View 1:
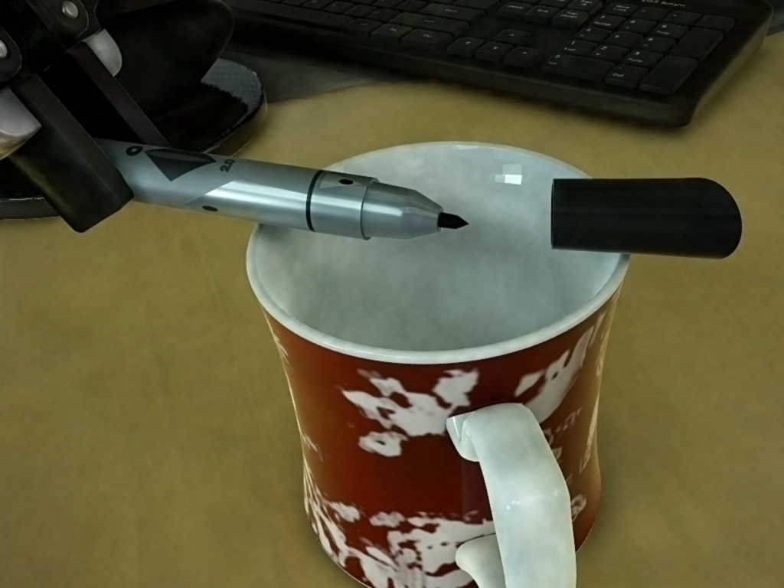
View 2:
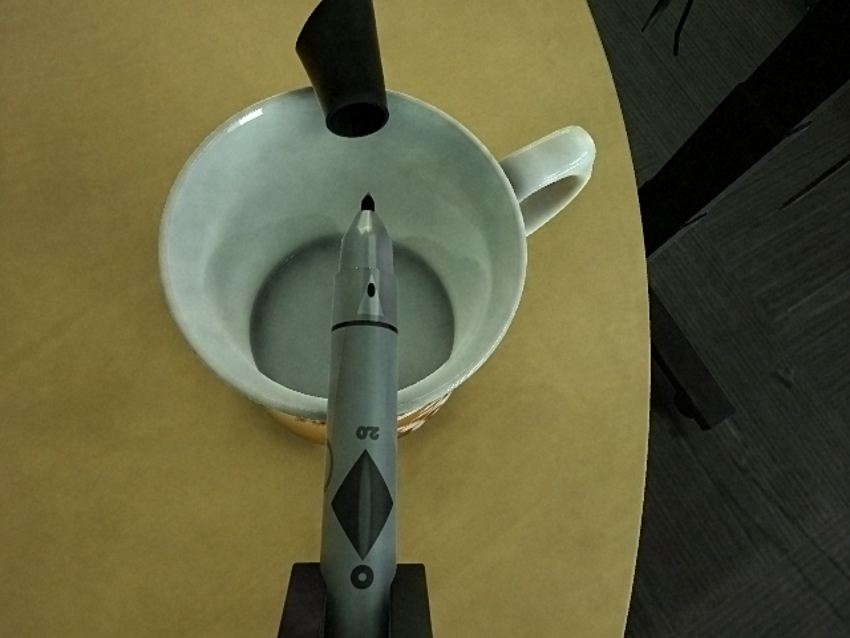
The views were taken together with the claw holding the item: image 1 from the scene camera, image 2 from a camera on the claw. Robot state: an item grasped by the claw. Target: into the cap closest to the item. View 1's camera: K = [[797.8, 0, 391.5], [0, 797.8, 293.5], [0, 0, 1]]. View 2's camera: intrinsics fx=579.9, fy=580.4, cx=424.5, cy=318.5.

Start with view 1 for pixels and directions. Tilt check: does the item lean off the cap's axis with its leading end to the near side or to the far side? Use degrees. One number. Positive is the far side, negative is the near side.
-6
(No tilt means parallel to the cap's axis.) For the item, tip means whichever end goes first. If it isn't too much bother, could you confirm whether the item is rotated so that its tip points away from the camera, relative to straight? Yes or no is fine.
No
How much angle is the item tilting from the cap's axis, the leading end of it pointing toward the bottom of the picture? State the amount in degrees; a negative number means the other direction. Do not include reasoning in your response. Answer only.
8
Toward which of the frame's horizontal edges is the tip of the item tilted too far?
Toward the bottom edge
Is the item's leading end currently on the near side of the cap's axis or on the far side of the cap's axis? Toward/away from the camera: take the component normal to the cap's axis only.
far side
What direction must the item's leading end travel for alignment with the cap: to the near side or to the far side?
near side
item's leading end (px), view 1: [469, 224]
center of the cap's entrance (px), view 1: [552, 214]
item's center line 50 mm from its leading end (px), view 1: [272, 194]
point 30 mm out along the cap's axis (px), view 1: [419, 214]
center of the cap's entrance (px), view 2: [357, 119]
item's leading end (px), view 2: [368, 191]
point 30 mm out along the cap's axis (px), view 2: [375, 228]
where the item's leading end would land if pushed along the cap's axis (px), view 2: [357, 126]
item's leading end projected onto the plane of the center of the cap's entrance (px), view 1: [552, 224]
